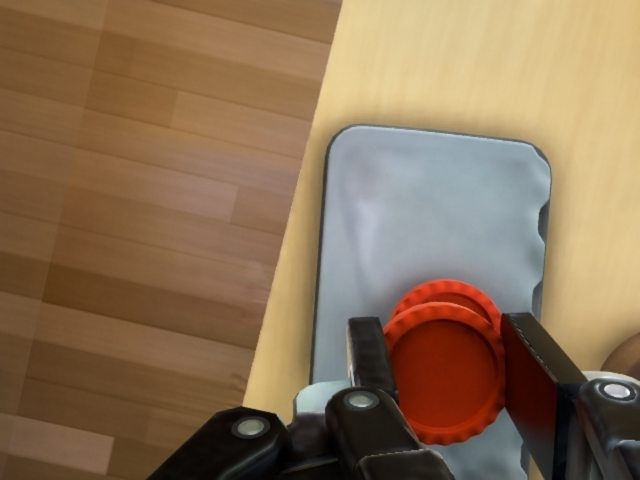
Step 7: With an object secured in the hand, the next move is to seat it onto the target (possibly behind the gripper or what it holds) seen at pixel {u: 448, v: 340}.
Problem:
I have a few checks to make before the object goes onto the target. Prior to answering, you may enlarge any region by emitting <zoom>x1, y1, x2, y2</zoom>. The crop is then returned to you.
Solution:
<zoom>250, 130, 600, 480</zoom>
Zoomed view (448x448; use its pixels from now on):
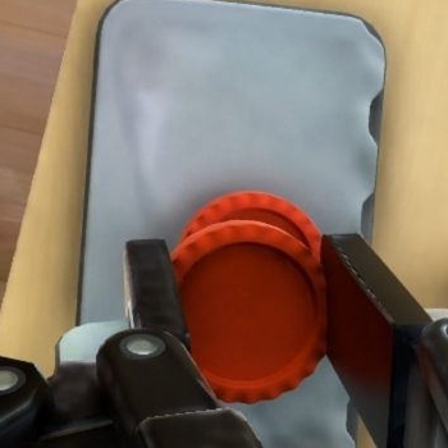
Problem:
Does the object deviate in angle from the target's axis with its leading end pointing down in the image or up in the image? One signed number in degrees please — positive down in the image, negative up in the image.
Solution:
-1
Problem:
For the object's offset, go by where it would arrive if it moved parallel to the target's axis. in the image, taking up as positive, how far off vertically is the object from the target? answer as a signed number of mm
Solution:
-1.8 mm
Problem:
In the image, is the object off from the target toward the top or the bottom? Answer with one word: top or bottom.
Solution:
bottom
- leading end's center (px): (239, 306)
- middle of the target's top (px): (253, 269)
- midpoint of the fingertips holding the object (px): (240, 282)
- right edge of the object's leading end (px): (326, 306)
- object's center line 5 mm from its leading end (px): (244, 313)
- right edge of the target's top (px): (329, 268)
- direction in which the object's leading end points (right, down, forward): [-0.02, -0.06, 1.00]
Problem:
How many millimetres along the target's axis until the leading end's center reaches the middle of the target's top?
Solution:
Unclear from nearly end-on: roughly 25 to 46 mm. A look from the side would help.
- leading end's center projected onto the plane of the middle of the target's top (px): (214, 277)
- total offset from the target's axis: 8.4 mm
